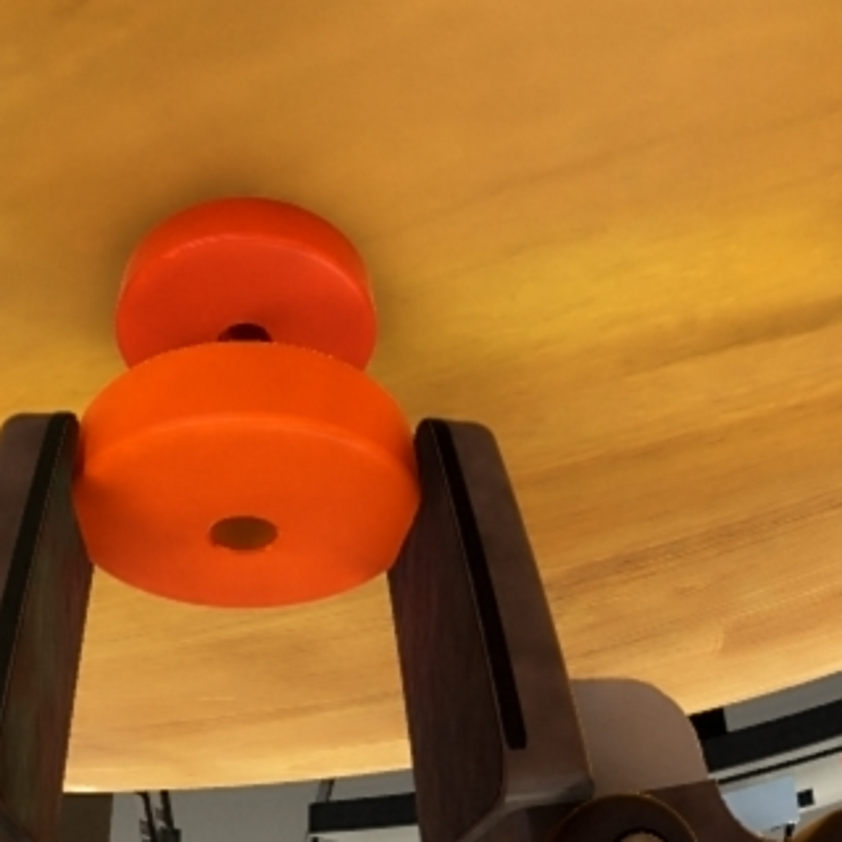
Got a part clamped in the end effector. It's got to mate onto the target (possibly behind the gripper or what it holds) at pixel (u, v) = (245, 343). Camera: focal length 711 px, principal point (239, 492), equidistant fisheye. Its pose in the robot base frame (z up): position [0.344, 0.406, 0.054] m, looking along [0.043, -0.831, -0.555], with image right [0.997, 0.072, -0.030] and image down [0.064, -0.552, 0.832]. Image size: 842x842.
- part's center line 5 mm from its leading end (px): (243, 497)
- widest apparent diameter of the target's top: 263 px
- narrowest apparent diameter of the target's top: 189 px
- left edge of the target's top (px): (113, 340)
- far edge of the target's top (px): (242, 427)
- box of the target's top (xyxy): [113, 236, 377, 426]
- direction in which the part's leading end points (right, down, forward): [0.01, -0.83, 0.56]
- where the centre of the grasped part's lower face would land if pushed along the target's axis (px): (248, 306)
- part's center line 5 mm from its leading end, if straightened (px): (242, 497)

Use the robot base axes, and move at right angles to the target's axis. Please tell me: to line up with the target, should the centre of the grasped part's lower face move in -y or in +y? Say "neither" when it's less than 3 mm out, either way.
-y

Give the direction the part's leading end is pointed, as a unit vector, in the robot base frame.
[-0.02, -0.01, -1.00]

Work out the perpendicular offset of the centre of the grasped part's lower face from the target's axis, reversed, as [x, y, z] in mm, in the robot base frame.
[0.1, -6.8, 0.0]

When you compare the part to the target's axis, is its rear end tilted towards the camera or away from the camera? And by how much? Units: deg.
0°

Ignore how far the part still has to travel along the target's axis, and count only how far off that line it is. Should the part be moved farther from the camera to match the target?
Yes

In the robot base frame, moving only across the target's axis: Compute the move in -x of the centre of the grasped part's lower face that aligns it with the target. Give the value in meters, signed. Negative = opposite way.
0.000
